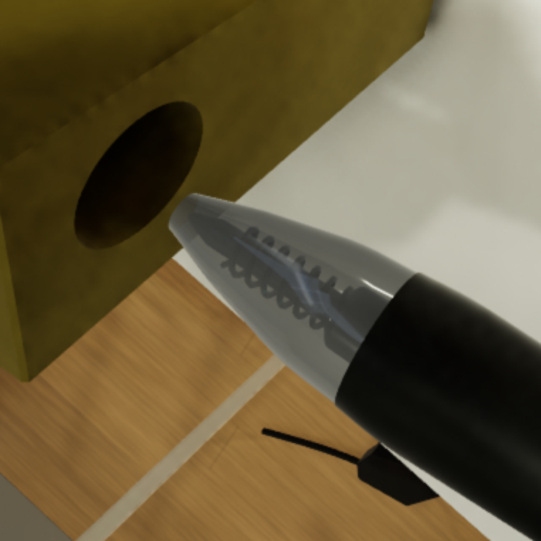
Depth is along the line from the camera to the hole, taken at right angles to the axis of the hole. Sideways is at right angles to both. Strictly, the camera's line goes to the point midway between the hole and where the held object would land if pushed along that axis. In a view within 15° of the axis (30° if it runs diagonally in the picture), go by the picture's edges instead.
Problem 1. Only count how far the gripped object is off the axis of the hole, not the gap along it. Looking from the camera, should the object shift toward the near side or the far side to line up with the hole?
Far side

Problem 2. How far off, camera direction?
2.1 mm too close to the camera.
